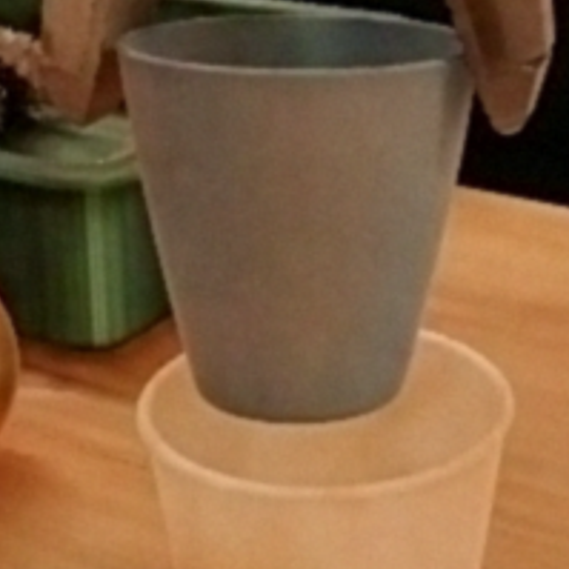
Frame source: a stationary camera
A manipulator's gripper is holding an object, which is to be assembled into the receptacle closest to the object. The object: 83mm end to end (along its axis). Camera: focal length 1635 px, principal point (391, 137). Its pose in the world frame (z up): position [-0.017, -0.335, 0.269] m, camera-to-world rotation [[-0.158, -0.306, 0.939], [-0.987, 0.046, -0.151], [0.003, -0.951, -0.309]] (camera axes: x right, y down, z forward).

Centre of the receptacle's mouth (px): (326, 395)
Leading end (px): (300, 388)
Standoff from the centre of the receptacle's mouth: 4.6 mm
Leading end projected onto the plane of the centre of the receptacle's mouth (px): (300, 406)
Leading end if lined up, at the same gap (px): (326, 378)
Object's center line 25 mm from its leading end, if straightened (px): (298, 290)

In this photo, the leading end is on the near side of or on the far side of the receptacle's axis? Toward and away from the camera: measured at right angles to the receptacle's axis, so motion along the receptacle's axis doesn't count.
Near side

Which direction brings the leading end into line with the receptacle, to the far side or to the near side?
Far side

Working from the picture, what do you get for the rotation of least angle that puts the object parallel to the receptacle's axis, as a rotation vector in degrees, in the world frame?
[-1, -6, 0]

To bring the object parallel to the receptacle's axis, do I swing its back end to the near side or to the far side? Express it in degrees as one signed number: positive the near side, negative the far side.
6

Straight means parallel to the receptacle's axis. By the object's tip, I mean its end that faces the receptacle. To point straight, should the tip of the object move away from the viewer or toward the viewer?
away

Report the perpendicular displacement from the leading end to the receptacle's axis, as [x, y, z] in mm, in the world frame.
[4.3, -6.7, 0.0]

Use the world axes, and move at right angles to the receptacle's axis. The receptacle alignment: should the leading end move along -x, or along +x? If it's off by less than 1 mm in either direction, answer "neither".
+x

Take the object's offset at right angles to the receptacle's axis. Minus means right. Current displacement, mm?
6.2 mm

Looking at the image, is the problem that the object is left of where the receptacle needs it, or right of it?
It's left of it.

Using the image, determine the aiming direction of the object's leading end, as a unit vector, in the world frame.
[-0.10, 0.02, -1.00]
